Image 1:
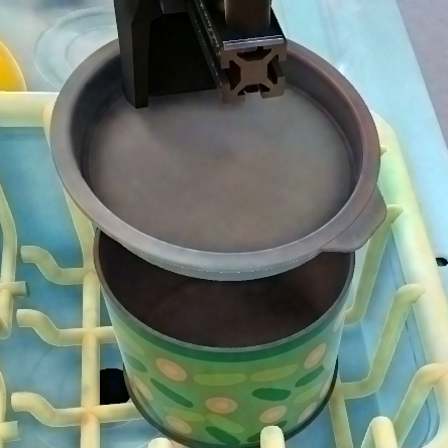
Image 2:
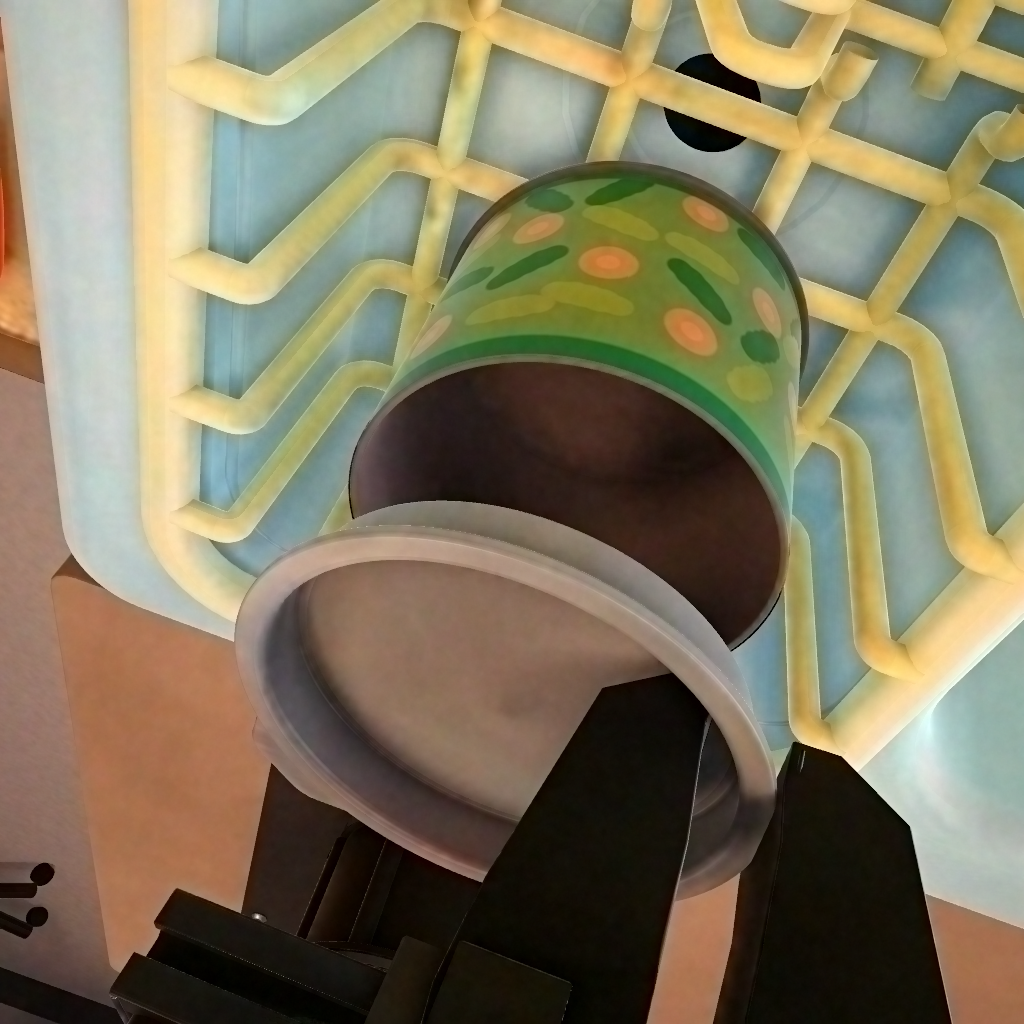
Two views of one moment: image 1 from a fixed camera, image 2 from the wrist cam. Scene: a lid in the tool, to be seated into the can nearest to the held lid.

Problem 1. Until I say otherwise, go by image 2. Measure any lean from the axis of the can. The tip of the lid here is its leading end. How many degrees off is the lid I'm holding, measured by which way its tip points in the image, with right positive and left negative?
5°
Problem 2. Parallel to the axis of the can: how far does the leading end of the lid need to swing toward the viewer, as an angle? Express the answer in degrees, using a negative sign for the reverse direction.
0
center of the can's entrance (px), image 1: [229, 245]
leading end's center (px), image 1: [224, 167]
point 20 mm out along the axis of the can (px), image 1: [226, 187]
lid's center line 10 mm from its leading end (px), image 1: [223, 133]
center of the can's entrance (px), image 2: [559, 541]
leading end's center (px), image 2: [513, 682]
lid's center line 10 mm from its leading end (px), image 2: [486, 747]
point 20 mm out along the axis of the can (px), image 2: [527, 647]
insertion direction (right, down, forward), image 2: [0.24, -0.66, 0.71]
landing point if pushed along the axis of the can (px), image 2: [557, 539]
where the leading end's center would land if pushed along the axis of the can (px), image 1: [228, 246]
